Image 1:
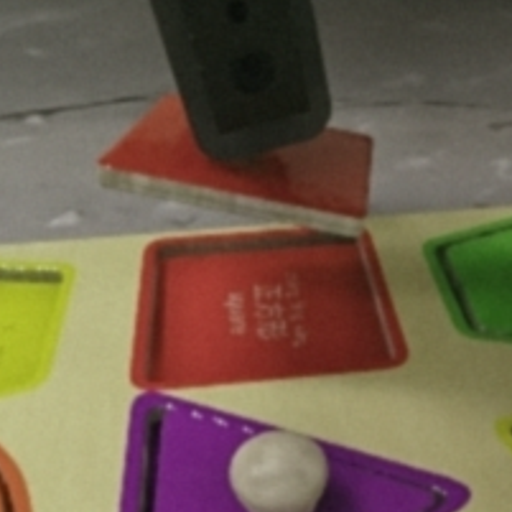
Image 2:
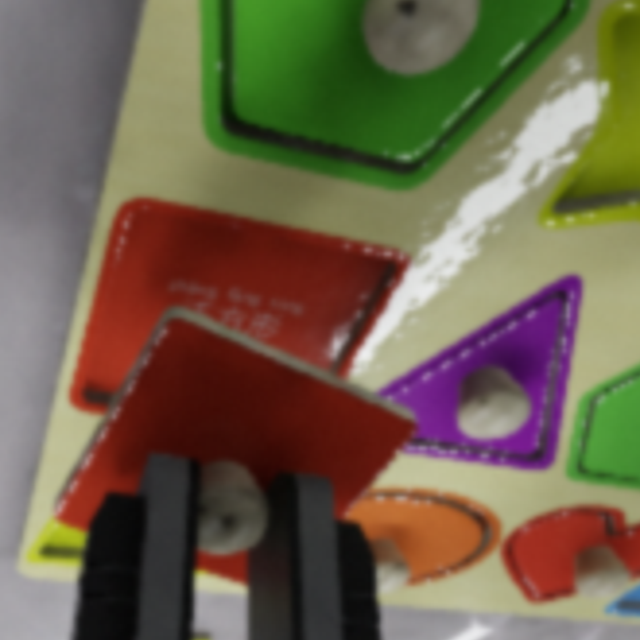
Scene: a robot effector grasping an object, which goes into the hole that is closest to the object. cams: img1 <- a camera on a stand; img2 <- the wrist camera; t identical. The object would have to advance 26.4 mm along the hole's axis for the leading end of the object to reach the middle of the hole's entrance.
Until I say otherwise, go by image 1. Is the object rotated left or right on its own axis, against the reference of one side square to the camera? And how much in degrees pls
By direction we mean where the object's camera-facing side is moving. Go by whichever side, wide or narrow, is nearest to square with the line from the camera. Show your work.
Across its leading end, its midline runs from (134, 142) to (366, 190)
Square to the camera, that would run from (130, 147) to (366, 185)
So it's rolled about 7° left
=> 7° left
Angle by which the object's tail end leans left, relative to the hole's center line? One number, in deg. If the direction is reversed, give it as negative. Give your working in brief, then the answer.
Leading end at (251, 166)
10 mm back along its center line: (258, 110)
If it were straight, that would be at (246, 111)
The difference has a component of 12.0 px right
At about 5.99 px/mm, that's 12.0 / 5.99 = 2.0 mm
Its tail end leans asin(2.0 / 10) = 12° that way, so its leading end points left
=> -12
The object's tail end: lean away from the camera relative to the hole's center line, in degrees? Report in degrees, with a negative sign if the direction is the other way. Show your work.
Leading end at (251, 166)
10 mm back along its center line: (258, 110)
If it were straight, that would be at (246, 111)
The difference has a component of 2.1 px away from the camera
At about 2.39 px/mm, that's 2.1 / 2.39 = 0.9 mm
Its tail end leans asin(0.9 / 10) = 5° that way, so its leading end points towards the camera
=> 5
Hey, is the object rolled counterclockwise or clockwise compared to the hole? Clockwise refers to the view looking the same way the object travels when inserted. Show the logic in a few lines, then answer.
Across its leading end, its midline runs from (134, 142) to (366, 190)
Matched to the hole, that would run from (128, 151) to (365, 180)
So it's rolled about 13° clockwise
=> Clockwise
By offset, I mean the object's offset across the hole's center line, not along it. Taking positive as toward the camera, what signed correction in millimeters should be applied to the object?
+2.4 mm
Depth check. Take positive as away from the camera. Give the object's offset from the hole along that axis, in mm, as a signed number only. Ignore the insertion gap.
+2.4
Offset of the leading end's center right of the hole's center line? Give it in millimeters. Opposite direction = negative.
-0.6
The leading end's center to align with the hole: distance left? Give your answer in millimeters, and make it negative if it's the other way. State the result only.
-0.6
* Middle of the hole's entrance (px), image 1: (264, 295)
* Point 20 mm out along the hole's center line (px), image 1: (257, 205)
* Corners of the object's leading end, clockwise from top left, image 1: (165, 110), (370, 152), (362, 240), (92, 185)
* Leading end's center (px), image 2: (229, 460)
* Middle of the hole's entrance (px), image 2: (230, 337)
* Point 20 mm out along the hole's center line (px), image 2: (241, 427)
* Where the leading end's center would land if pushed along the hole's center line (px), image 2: (216, 337)
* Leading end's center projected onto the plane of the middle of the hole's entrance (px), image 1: (260, 289)
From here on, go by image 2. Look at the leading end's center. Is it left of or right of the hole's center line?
Left
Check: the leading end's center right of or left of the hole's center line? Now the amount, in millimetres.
2.4 mm left
